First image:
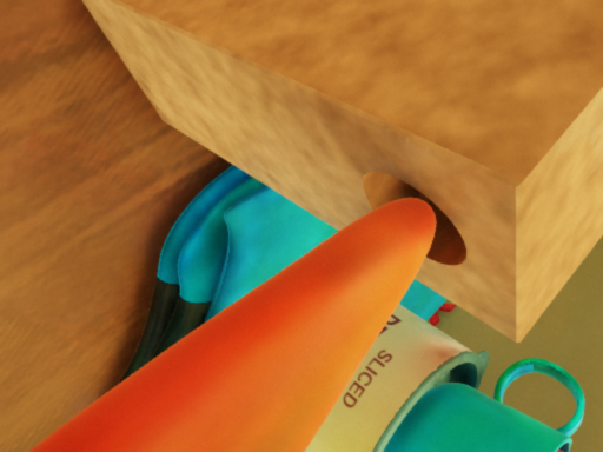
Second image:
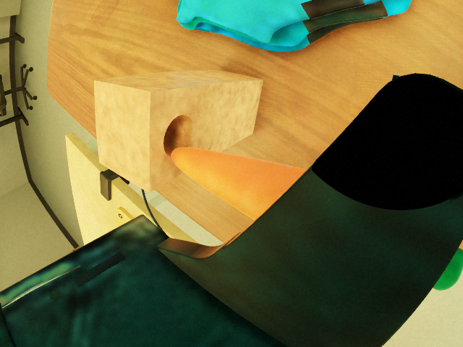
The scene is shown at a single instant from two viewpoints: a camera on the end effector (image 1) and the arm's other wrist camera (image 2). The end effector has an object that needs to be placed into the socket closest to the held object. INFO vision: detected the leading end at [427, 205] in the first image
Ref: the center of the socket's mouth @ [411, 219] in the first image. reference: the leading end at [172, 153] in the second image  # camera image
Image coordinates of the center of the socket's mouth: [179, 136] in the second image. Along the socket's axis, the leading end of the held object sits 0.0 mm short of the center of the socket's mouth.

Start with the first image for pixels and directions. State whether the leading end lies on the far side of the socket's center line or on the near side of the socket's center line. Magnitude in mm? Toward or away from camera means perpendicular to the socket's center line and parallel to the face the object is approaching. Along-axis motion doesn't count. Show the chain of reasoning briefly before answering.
The first image: leading end at [427, 205], socket at [411, 219]
The second image: leading end at [172, 153], socket at [179, 136]
Let g be the gap along the axis, d the offset away from the first image's camera, and s the offset to the right in the first image
s ≈ 0.3 mm
In the first image it looks -2.8 mm out along the axis: 0.93 g + 0.38 d = -2.8
In the second image it looks 7.5 mm across the axis (down is positive): -1.0 d - 0.02 s = 7.5
Solving: g = 0.1 mm, d = -7.5 mm
Answer: near side, 7.5 mm
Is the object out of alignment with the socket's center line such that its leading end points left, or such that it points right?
right
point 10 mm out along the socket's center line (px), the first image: [367, 268]
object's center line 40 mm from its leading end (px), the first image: [205, 429]
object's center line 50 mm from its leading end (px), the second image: [287, 200]
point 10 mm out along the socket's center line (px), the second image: [198, 143]
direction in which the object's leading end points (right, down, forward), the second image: [-0.88, -0.36, 0.31]
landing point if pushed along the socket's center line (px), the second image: [172, 153]
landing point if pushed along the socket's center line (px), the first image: [427, 205]
